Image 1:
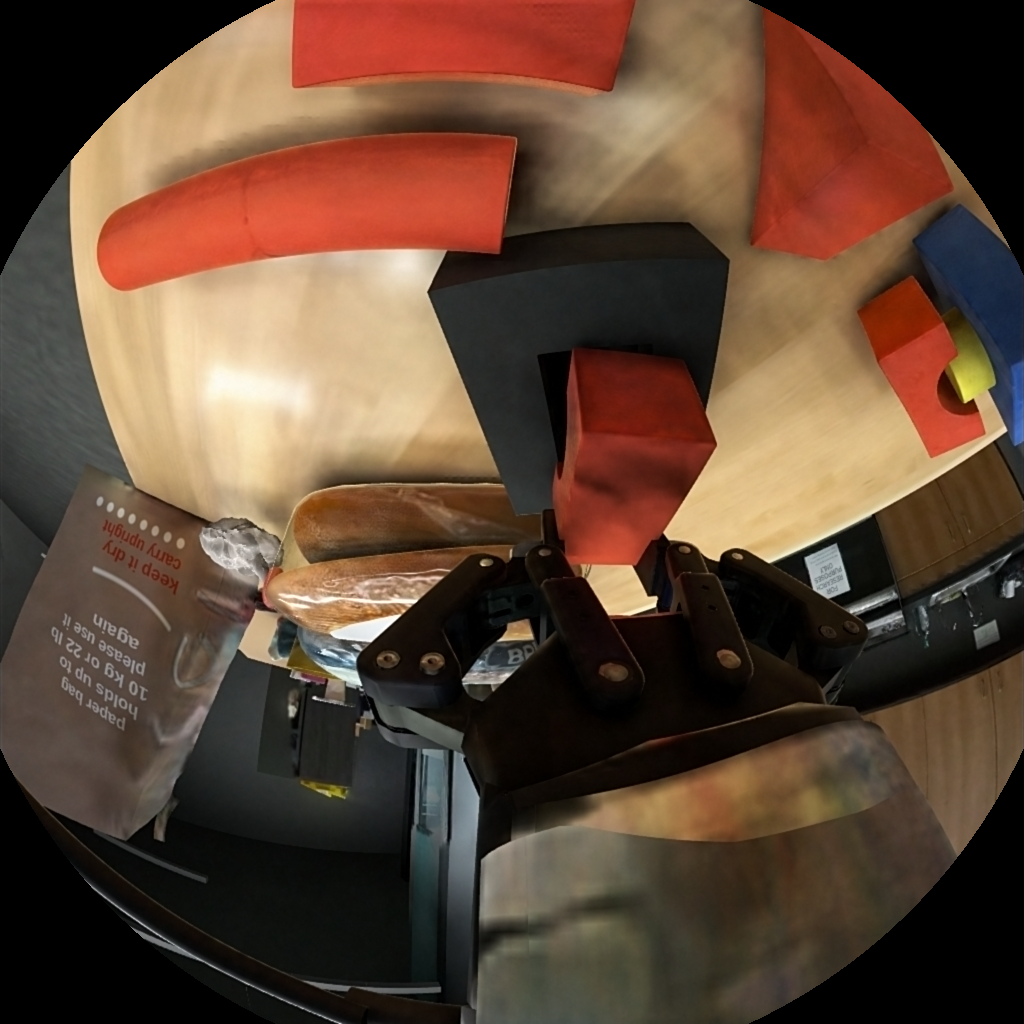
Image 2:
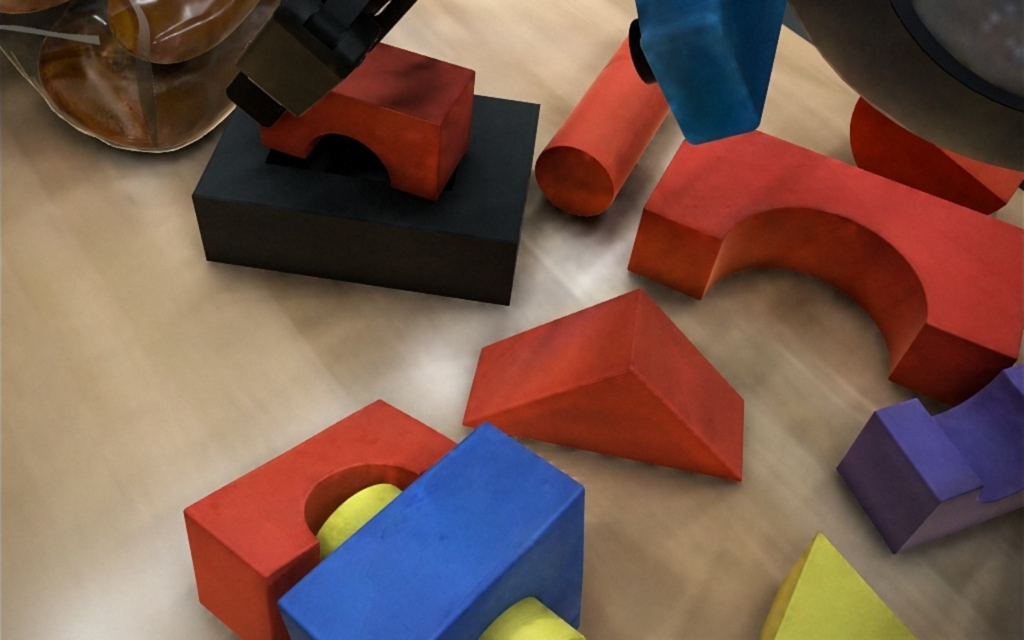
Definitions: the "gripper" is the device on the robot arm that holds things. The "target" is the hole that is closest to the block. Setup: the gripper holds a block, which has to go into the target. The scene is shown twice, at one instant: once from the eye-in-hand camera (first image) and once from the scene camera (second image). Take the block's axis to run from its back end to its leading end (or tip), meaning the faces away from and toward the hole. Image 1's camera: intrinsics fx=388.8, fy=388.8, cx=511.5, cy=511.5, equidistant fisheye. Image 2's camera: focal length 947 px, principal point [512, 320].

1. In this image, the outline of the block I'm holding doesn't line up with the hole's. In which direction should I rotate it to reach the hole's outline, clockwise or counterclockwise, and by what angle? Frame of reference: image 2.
Counterclockwise, 12°.
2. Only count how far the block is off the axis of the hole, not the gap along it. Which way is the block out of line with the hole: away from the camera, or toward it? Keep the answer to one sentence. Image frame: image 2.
It is out of line toward the camera.
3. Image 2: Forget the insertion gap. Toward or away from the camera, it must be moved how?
Away from the camera
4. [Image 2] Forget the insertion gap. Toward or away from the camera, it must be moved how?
Away from the camera
